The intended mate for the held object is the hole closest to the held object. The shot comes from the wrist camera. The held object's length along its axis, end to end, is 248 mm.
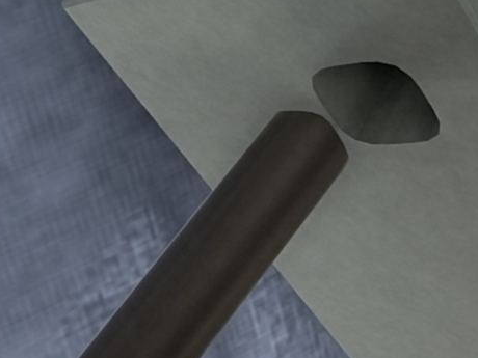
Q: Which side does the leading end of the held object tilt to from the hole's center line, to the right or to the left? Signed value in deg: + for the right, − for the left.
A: 9
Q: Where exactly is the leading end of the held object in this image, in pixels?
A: (315, 132)
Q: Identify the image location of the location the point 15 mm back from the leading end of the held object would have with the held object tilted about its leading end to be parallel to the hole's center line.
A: (239, 274)
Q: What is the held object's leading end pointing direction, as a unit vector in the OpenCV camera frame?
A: [0.63, -0.71, 0.32]
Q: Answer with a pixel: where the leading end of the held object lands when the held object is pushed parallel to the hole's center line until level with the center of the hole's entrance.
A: (339, 86)
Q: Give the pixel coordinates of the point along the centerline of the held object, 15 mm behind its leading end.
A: (212, 263)
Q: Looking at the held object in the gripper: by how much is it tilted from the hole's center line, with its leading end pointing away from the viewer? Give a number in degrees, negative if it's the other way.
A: -3
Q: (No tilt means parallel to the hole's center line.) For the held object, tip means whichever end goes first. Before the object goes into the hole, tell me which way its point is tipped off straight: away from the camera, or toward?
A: Toward
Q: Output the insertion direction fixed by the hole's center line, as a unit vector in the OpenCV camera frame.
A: [0.51, -0.76, 0.41]
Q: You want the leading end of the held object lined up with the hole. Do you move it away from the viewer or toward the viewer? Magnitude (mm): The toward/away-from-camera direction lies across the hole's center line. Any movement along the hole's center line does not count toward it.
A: 0.4 mm away
